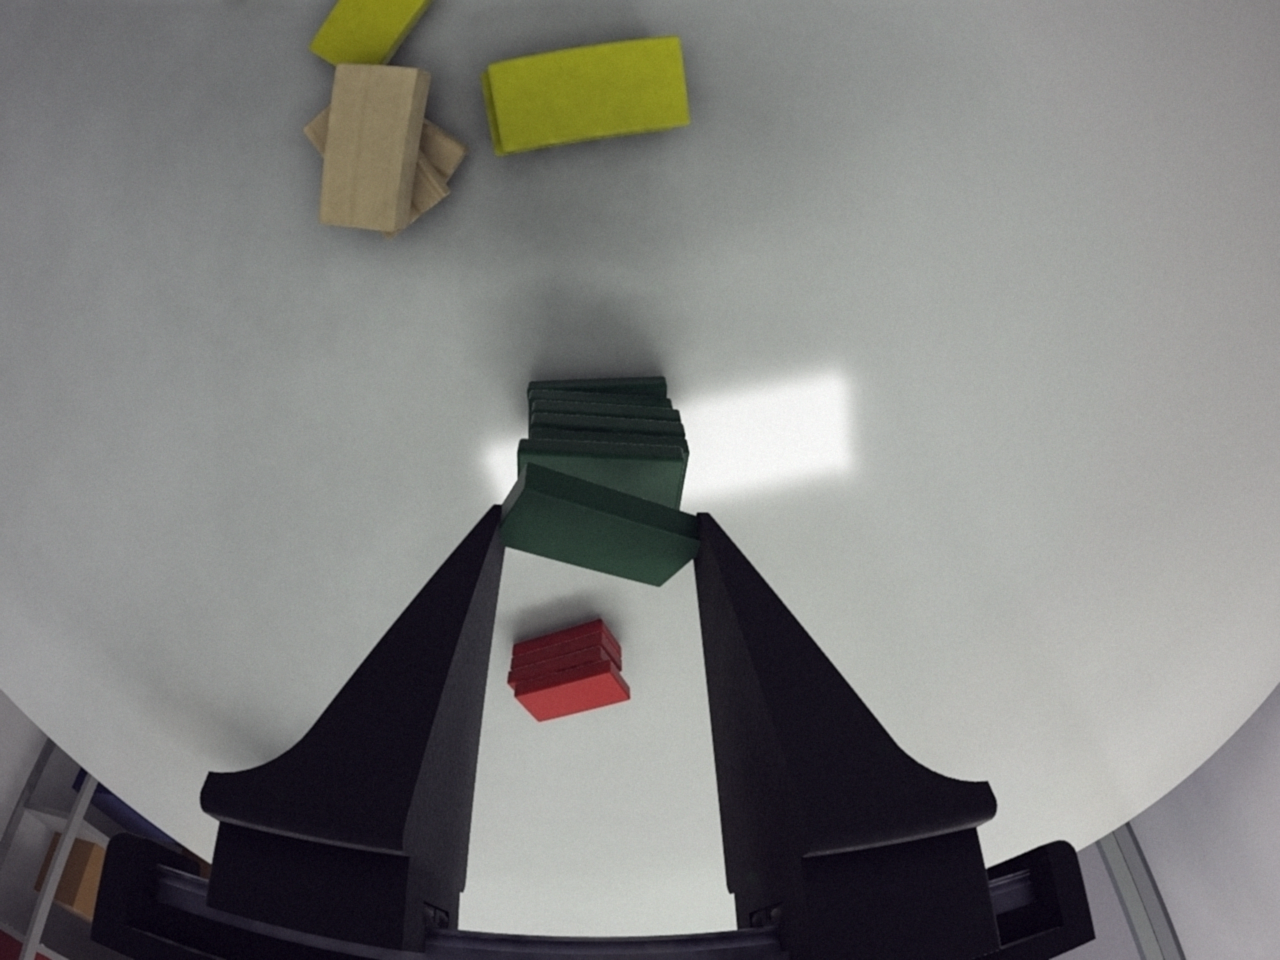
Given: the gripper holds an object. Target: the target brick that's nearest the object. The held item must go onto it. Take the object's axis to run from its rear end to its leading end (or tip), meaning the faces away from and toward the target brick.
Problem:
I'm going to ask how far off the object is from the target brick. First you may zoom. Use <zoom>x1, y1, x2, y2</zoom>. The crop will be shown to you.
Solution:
<zoom>460, 360, 760, 660</zoom>
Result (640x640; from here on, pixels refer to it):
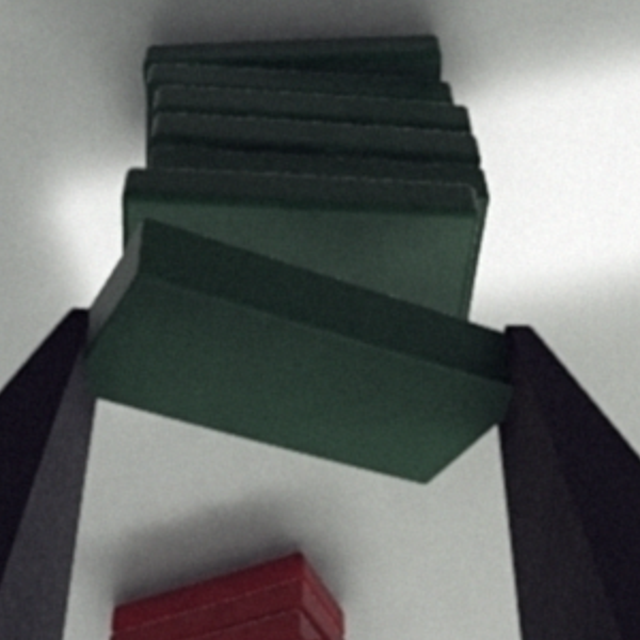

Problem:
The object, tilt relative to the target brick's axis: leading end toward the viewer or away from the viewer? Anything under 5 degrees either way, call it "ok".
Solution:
Toward

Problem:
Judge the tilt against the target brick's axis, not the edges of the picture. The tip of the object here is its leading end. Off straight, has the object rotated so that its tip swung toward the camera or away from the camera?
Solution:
Toward the camera

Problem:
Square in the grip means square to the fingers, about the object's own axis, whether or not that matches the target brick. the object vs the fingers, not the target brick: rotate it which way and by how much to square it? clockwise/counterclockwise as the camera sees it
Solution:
counterclockwise, 23.9°

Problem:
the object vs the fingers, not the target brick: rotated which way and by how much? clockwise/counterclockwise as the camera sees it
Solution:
clockwise, 23.9°

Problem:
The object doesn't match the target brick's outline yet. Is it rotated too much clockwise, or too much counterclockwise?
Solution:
It's rotated too much clockwise.

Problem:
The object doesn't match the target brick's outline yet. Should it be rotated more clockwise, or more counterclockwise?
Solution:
It should be rotated more counterclockwise.

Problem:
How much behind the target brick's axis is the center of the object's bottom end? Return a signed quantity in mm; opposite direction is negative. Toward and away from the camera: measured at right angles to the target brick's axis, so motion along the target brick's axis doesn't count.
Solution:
-9.2
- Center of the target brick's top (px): (295, 278)
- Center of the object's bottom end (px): (299, 336)
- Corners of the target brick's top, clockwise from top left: (117, 192), (483, 211), (459, 355), (120, 339)
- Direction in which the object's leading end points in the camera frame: [-0.03, -0.78, 0.63]
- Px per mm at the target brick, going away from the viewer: 6.8
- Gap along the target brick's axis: 23.0 mm
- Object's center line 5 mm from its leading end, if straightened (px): (299, 368)
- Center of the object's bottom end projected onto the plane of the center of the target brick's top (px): (299, 213)
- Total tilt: 16.0 degrees
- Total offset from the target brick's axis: 9.2 mm
